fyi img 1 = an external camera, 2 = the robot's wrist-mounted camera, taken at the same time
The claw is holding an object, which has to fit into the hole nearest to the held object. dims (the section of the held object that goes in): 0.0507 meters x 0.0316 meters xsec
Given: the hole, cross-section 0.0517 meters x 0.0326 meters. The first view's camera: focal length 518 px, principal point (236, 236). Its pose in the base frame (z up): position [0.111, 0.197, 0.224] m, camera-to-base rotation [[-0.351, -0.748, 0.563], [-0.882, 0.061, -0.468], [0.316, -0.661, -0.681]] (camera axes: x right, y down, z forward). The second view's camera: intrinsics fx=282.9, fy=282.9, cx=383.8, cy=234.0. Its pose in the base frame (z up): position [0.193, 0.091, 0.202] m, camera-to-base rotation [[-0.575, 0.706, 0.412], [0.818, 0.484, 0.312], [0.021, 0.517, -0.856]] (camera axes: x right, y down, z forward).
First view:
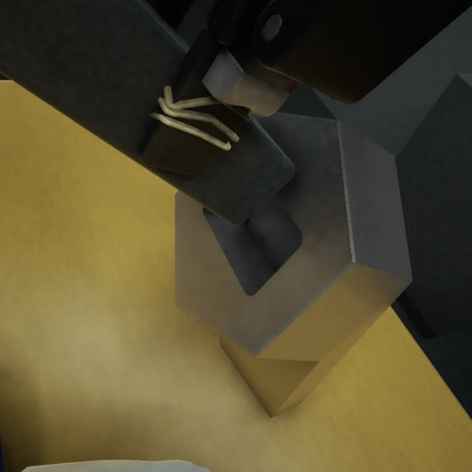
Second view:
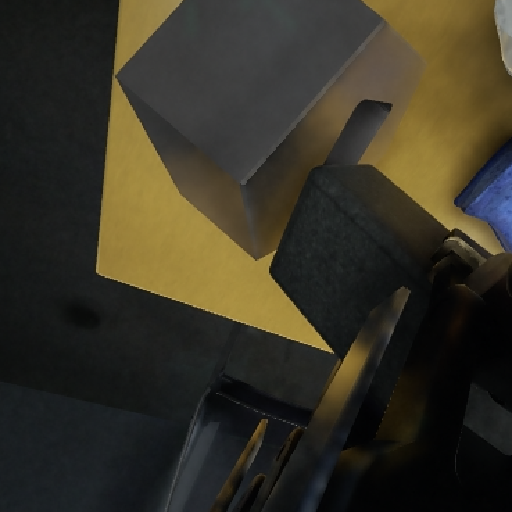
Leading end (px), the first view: (238, 162)
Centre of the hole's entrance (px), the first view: (247, 222)
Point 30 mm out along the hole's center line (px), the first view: (189, 203)
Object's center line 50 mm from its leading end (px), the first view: (159, 93)
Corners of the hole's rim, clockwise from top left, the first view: (246, 150), (307, 240), (248, 300), (199, 207)
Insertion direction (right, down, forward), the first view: [0.69, 0.20, 0.70]
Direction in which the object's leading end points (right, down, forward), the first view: [0.49, 0.31, 0.81]
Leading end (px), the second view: (316, 215)
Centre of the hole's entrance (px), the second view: (344, 161)
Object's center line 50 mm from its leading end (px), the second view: (411, 313)
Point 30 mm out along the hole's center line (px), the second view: (403, 210)
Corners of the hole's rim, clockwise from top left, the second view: (361, 96), (394, 104), (333, 200), (291, 220)
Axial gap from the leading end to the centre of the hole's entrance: 6 mm
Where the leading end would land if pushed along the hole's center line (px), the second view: (303, 204)
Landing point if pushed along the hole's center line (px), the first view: (249, 166)

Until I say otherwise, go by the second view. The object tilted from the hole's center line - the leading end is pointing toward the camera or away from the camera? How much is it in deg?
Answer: Away, 14.2°

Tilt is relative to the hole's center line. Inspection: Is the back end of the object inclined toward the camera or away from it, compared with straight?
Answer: The back end is inclined 14.2° toward the camera.

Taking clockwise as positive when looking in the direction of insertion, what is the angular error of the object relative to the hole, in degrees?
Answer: -2.3°

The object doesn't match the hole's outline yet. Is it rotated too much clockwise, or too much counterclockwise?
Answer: It's rotated too much counterclockwise.

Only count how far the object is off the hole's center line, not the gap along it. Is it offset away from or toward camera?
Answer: Toward

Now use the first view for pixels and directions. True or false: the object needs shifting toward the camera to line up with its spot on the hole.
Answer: True

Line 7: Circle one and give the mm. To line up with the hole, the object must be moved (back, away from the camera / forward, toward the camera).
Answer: Forward, toward the camera, 10 mm

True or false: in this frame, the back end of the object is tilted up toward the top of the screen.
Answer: True

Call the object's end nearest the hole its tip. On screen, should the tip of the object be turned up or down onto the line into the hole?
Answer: up
